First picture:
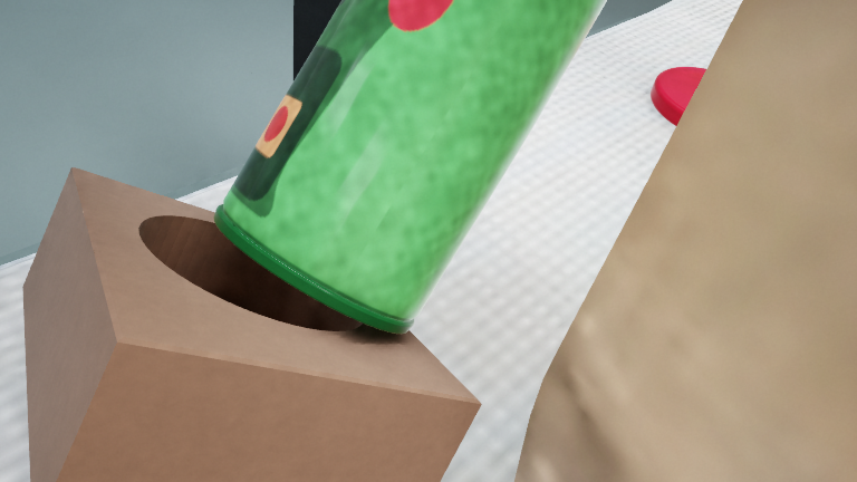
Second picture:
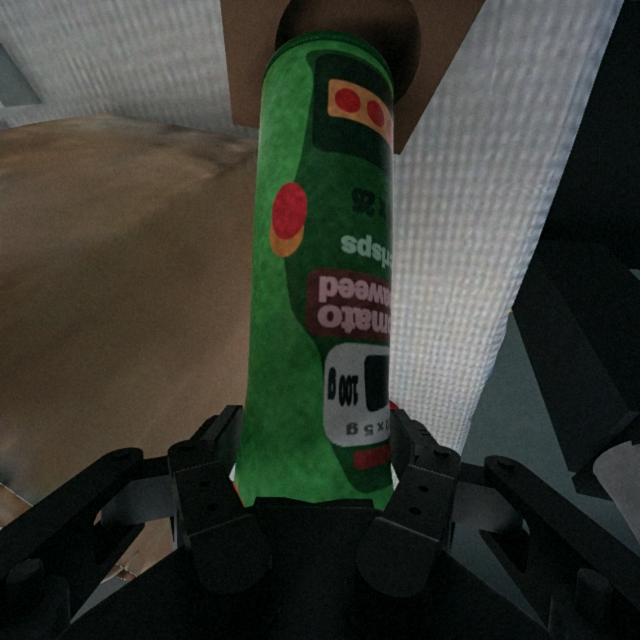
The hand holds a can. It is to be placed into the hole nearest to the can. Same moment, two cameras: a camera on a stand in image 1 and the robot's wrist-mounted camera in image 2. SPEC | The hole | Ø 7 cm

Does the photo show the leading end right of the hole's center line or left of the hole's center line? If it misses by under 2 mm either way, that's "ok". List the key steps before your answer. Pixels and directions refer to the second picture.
Leading end at (327, 96), hole at (346, 63)
Gap along the axis ≈ 5.6 mm
Pushed straight in, it lands at (328, 88)
Its miss has a component of 17.6 px left
Scale that way ≈ 1.96 px/mm
Offset = 17.6 / 1.96 = 9.0 mm
So: Left

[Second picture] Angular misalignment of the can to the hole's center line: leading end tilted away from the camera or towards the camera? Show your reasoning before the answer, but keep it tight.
Leading end at (327, 96)
50 mm back along its center line: (324, 185)
If it were straight, that would be at (324, 176)
The difference has a component of 9.8 px away from the camera
At about 1.44 px/mm, that's 9.8 / 1.44 = 6.8 mm
Its tail end leans asin(6.8 / 50) = 8° that way, so its leading end points towards the camera
So: Towards

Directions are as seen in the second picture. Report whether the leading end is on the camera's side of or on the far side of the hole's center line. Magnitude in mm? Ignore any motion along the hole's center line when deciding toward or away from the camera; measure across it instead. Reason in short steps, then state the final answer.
The second picture: leading end at (327, 96), hole at (346, 63)
The first picture: leading end at (313, 273), hole at (258, 269)
Let g be the gap along the axis, d the offset away from the second picture's camera, and s the offset to the right in the second picture
s ≈ -9.0 mm
In the second picture it looks 12.8 mm out along the axis: 0.57 g + 0.82 d + 0.03 s = 12.8
In the first picture it looks 5.4 mm out along the axis: 0.96 g + 0.17 d + 0.23 s = 5.4
Solving: g = 5.7 mm, d = 12.0 mm
So: Far side, 12.0 mm

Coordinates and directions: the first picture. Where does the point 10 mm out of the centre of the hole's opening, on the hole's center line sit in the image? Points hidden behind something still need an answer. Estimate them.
(272, 239)

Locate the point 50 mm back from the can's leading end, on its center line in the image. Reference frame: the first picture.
(401, 130)

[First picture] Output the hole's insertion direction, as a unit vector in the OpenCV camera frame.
[-0.45, 0.88, 0.14]

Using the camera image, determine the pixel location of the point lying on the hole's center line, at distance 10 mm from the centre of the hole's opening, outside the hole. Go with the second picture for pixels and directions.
(346, 79)

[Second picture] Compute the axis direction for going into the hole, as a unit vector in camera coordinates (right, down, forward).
[0.04, -0.96, 0.27]

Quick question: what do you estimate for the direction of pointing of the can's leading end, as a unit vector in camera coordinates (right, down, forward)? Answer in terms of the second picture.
[0.04, -0.99, 0.14]

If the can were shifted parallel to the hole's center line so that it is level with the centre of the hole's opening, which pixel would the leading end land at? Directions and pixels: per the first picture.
(305, 289)
